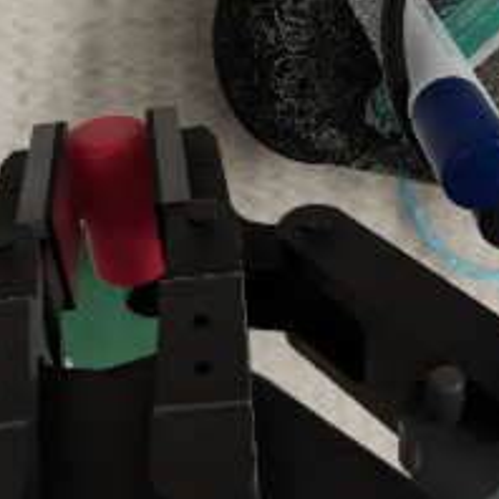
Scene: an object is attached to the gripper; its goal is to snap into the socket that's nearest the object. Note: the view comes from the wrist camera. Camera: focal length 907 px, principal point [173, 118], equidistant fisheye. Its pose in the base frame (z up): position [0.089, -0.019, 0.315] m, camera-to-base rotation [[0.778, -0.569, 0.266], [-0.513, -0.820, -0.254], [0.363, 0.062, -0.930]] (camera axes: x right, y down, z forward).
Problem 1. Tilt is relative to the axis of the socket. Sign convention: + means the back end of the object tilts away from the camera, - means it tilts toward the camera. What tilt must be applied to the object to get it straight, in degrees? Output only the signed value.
-35.1

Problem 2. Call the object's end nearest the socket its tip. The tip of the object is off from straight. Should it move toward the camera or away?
away

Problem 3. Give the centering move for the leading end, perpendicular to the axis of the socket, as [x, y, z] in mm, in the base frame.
[3.7, -1.1, 1.0]

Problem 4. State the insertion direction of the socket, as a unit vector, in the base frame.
[0.00, -0.65, -0.76]

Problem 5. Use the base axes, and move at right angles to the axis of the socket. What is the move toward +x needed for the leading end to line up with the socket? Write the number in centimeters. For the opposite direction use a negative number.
0.37
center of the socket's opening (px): [155, 281]
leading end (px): [133, 266]
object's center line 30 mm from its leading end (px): [109, 149]
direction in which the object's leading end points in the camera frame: [0.14, 0.89, 0.43]
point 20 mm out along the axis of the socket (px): [147, 251]
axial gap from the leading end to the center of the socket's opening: 1.34 cm
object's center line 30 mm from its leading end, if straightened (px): [117, 214]
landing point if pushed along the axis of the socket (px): [139, 285]
